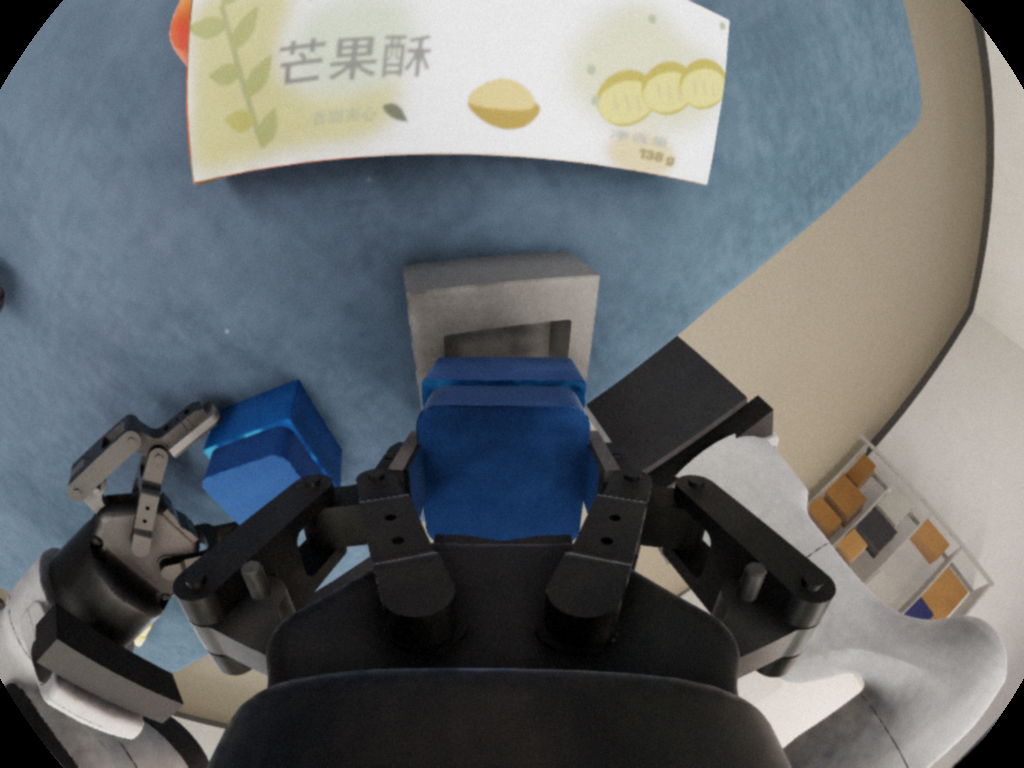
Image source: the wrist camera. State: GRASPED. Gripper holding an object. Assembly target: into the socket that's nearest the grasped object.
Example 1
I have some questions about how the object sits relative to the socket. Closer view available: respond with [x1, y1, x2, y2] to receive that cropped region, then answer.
[290, 210, 650, 570]
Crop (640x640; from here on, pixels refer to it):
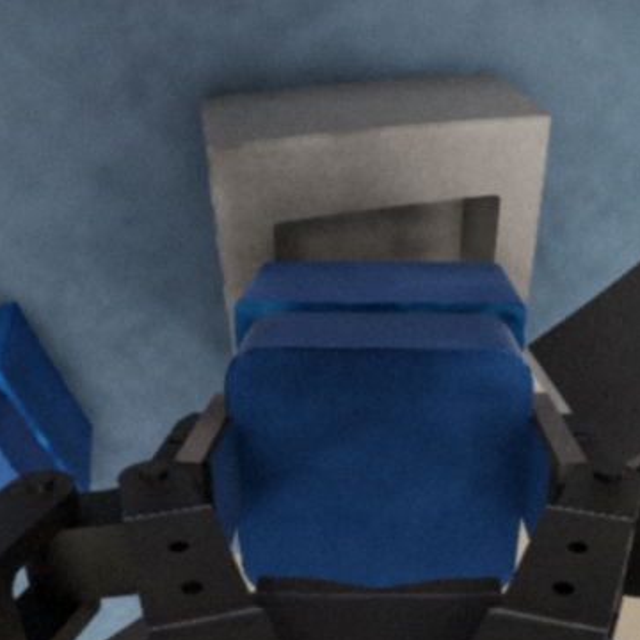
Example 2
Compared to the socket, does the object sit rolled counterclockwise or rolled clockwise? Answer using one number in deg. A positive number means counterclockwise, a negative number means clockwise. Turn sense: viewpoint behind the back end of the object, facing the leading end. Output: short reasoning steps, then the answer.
Across its leading end, its midline runs from (265, 374) to (495, 375)
Matched to the socket, that would run from (266, 379) to (495, 370)
So it's rolled about 3° clockwise
Final answer: -3
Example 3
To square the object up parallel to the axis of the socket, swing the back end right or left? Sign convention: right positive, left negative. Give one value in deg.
+8
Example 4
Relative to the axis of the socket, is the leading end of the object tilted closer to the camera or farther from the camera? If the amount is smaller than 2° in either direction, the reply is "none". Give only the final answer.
Farther
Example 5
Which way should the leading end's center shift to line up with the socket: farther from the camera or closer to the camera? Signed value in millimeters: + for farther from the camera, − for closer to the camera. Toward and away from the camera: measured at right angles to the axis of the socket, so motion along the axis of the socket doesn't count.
-4.6
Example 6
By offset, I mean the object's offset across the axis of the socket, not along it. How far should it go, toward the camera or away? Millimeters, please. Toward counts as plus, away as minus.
+4.6 mm
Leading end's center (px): (380, 375)
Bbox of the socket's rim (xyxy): [271, 193, 500, 406]
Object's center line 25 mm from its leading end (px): (380, 414)
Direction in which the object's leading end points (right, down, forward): [-0.01, -0.29, 0.96]
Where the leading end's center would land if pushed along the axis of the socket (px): (362, 331)
